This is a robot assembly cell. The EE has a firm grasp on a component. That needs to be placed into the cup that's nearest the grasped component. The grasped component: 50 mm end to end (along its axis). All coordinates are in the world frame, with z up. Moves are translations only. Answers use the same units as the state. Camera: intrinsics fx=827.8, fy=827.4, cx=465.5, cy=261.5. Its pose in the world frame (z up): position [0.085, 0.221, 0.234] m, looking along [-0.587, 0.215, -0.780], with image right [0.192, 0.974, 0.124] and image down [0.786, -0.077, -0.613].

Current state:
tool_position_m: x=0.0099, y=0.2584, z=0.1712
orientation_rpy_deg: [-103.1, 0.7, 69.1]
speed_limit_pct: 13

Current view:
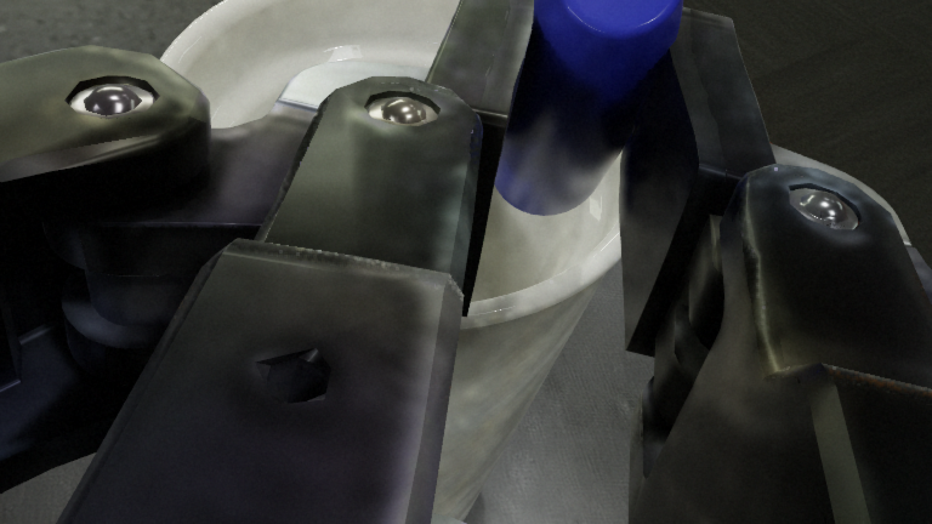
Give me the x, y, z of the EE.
x=0.0099, y=0.2584, z=0.1712
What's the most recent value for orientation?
[-103.1, 0.7, 69.1]
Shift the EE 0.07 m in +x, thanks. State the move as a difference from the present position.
x=0.0700, y=0.0000, z=0.0000
